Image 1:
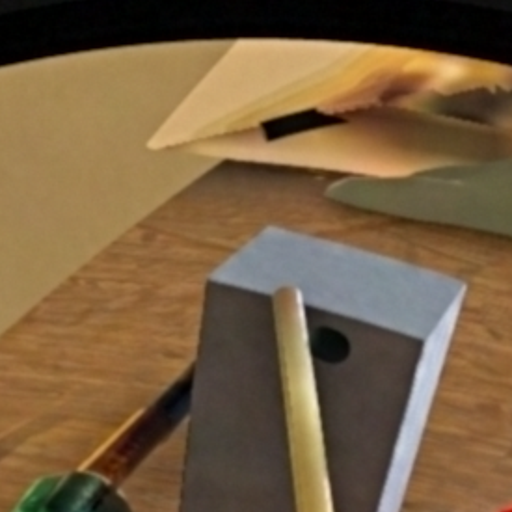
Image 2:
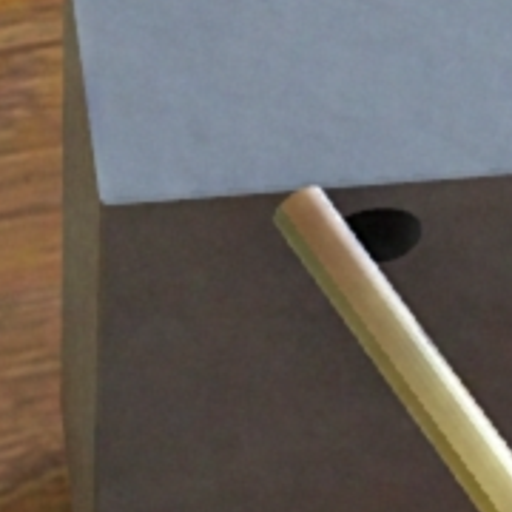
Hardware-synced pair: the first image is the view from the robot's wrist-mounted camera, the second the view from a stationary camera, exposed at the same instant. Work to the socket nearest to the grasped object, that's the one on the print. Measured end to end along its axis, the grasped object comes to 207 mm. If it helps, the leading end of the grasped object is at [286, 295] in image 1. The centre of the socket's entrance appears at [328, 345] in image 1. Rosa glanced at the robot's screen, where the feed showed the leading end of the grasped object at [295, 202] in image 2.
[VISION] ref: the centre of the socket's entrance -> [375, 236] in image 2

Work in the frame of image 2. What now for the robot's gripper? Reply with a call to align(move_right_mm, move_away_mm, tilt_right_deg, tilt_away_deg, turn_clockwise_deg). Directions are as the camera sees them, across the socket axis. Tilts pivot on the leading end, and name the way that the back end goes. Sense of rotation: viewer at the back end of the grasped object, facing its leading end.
align(5.8, 10.2, -19, -12, 0)
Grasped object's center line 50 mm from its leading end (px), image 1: [293, 492]
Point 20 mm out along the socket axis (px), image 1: [288, 392]
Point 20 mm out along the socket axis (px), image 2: [417, 431]
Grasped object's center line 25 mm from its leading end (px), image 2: [456, 451]
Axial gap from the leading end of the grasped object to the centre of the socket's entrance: 3.1 mm
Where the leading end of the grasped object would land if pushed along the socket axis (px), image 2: [290, 173]
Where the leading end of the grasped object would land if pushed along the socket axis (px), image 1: [293, 289]

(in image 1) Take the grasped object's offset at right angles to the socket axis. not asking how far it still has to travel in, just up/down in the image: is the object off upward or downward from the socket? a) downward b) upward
b

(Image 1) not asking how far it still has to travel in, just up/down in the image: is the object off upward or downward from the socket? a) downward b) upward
b
